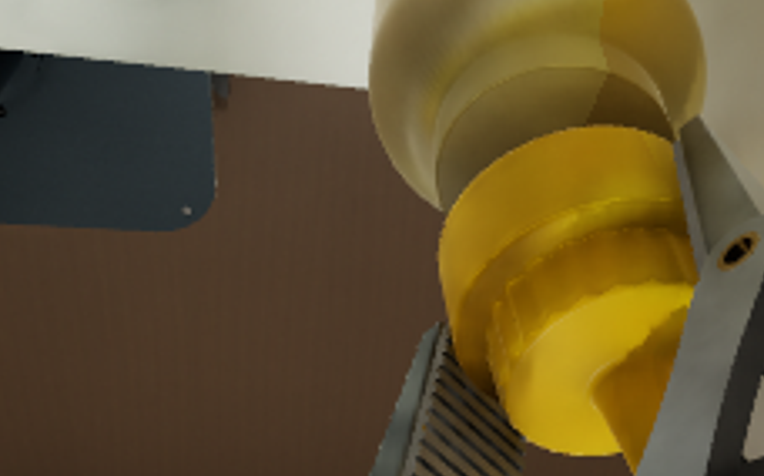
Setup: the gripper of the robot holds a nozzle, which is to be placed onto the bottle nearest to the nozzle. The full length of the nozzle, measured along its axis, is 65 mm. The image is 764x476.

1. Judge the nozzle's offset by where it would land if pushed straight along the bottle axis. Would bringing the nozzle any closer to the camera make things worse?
No

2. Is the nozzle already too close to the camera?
No

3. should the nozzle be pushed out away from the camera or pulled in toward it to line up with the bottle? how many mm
pulled in toward the camera, 3.8 mm

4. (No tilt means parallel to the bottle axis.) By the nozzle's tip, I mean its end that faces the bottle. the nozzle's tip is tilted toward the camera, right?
yes

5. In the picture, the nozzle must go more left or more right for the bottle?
More left

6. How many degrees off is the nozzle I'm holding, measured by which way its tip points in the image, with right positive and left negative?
-6°

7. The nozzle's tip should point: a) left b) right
b

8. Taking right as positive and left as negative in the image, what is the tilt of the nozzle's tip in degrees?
-6°
